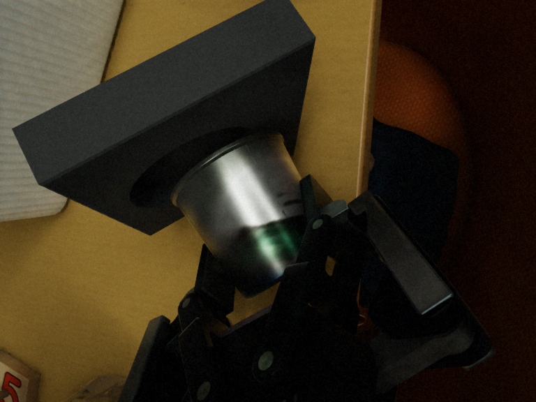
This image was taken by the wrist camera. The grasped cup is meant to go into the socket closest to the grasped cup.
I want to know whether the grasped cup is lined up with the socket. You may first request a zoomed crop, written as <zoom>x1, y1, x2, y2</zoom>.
<zoom>70, 50, 390, 370</zoom>
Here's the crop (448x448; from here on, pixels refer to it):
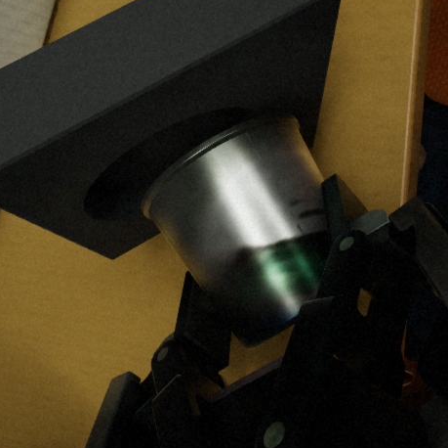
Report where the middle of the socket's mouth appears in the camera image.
(177, 168)
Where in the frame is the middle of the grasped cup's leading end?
(221, 168)
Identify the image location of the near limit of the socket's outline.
(152, 134)
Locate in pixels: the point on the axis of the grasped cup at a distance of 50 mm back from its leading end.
(290, 280)
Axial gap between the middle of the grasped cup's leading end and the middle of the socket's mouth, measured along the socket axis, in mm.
3 mm
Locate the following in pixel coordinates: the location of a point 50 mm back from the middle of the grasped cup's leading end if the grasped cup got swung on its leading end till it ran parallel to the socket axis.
(288, 280)
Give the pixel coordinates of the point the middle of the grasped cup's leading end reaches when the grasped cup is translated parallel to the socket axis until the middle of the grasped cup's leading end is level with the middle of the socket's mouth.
(218, 161)
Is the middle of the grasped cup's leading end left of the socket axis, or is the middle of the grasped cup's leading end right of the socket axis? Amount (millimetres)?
Right, 14 mm
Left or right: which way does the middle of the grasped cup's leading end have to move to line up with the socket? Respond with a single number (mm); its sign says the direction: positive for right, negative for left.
-14
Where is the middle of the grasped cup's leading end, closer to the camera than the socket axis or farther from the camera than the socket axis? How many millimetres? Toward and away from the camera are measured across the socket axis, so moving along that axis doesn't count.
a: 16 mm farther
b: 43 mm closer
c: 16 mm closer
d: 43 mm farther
a
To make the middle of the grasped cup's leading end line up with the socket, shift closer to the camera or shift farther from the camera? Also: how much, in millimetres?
Closer, 16 mm
